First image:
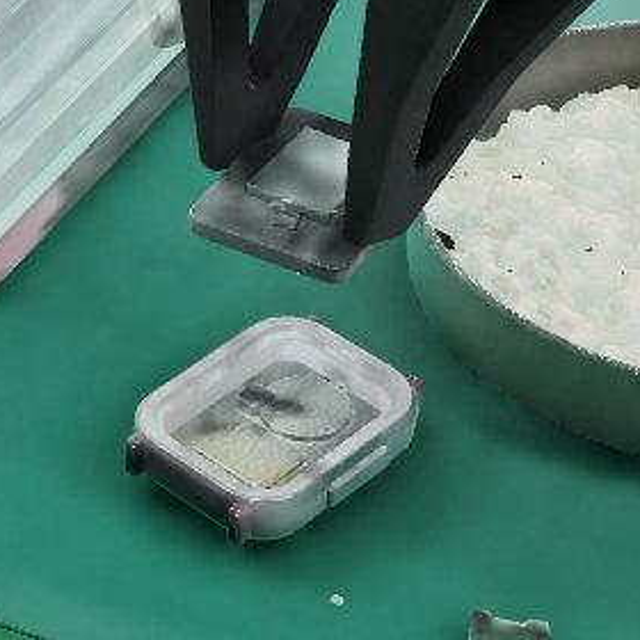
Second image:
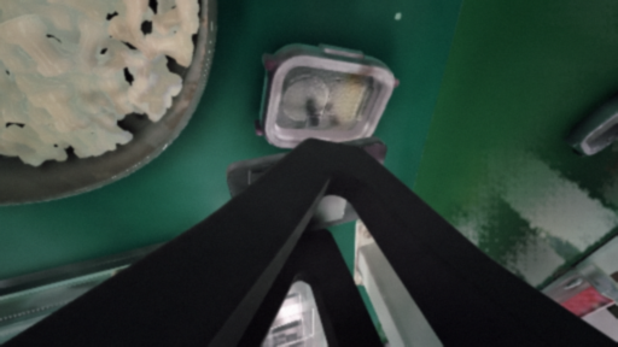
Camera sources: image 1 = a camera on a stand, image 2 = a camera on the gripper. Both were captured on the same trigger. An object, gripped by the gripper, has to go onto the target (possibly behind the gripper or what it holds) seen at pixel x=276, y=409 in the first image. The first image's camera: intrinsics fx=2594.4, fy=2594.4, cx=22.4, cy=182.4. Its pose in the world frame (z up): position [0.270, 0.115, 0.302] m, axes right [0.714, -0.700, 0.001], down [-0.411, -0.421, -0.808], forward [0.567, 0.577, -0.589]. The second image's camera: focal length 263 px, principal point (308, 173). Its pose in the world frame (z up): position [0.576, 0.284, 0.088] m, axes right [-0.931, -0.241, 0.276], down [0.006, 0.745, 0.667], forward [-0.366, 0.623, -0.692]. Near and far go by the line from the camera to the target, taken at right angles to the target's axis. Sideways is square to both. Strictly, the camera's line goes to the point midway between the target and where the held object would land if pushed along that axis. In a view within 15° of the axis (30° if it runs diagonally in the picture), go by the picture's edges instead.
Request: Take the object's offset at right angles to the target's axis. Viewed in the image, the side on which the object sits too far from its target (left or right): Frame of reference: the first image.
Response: Right
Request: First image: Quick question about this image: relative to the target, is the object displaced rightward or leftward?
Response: It's displaced rightward.
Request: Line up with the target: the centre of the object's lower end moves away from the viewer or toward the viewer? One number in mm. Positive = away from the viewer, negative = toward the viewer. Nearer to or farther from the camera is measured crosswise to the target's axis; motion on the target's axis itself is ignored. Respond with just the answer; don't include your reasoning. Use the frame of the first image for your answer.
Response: -17
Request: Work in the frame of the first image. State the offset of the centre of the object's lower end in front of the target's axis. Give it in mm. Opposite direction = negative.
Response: -17
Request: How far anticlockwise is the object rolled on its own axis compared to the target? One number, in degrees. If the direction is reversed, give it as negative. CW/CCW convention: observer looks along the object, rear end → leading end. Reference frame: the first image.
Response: 14
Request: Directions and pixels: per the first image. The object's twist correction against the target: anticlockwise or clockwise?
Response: The twist correction is clockwise.
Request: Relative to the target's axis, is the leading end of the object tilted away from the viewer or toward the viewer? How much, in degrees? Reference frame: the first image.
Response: 1° away
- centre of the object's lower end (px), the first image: (312, 199)
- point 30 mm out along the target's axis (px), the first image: (287, 271)
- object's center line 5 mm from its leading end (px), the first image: (314, 175)
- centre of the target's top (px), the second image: (328, 108)
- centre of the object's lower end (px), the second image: (308, 190)
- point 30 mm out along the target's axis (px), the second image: (364, 162)
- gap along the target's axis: 32 mm
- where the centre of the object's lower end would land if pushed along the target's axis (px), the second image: (282, 124)
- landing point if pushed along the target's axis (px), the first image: (299, 348)
